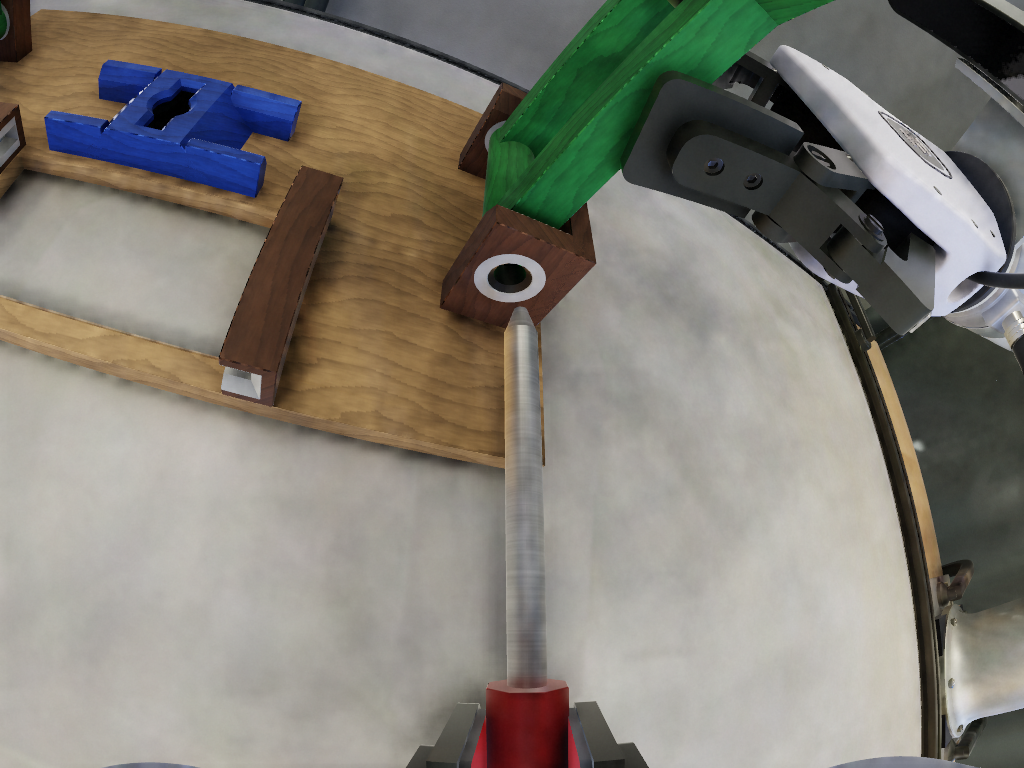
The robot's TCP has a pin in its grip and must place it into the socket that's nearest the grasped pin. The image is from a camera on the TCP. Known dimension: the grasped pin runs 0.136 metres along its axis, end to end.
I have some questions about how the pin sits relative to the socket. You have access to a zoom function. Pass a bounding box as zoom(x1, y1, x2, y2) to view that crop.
zoom(410, 250, 590, 430)
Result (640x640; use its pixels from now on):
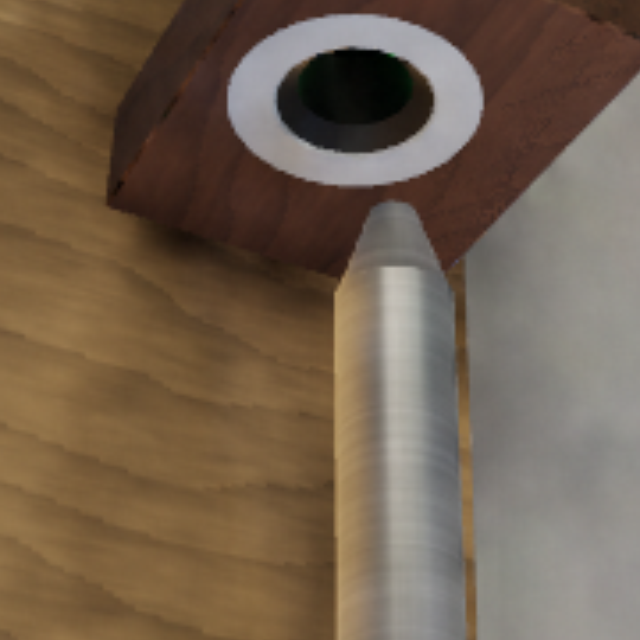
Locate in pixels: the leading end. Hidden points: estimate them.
(392, 211)
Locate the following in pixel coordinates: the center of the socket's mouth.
(354, 102)
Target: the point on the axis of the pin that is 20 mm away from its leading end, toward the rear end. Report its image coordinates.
(397, 441)
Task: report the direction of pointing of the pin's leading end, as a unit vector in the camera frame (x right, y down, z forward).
[-0.01, -0.91, 0.41]
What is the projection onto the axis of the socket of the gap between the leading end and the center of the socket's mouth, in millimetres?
11.5
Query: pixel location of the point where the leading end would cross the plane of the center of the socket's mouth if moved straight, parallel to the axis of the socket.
(391, 102)
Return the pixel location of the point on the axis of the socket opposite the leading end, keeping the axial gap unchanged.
(354, 211)
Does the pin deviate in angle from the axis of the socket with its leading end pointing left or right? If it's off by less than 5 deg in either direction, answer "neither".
neither
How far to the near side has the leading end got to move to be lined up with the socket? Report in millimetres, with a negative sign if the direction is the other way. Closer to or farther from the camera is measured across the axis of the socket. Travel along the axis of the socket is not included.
0.0
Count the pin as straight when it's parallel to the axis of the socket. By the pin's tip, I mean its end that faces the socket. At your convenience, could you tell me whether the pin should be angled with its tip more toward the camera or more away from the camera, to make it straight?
Away
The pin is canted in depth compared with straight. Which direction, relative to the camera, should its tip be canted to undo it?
Away from the camera
